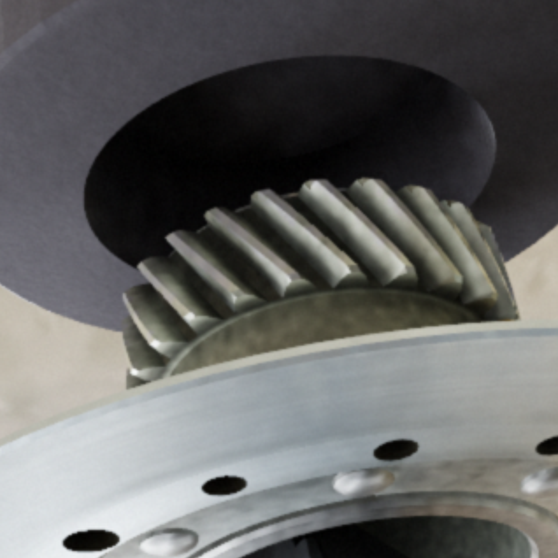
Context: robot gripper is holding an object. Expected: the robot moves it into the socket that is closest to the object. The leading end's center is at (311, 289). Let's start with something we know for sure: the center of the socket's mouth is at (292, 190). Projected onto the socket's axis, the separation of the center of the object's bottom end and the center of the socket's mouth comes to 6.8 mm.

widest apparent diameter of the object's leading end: 374 px
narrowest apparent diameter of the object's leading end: 208 px
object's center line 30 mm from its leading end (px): (350, 509)
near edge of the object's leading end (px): (291, 172)
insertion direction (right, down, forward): [-0.15, -0.89, 0.43]
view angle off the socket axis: 58 deg
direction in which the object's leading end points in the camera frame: [-0.14, -0.84, 0.53]
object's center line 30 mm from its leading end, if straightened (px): (352, 519)
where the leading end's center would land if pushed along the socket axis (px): (303, 242)

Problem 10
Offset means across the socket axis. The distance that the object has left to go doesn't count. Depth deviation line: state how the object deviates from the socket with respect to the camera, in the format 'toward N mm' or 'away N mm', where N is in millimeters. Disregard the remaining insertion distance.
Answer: away 12.6 mm

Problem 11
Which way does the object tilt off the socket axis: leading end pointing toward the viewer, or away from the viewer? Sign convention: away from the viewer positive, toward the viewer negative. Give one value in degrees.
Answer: 6
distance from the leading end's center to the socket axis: 12.6 mm
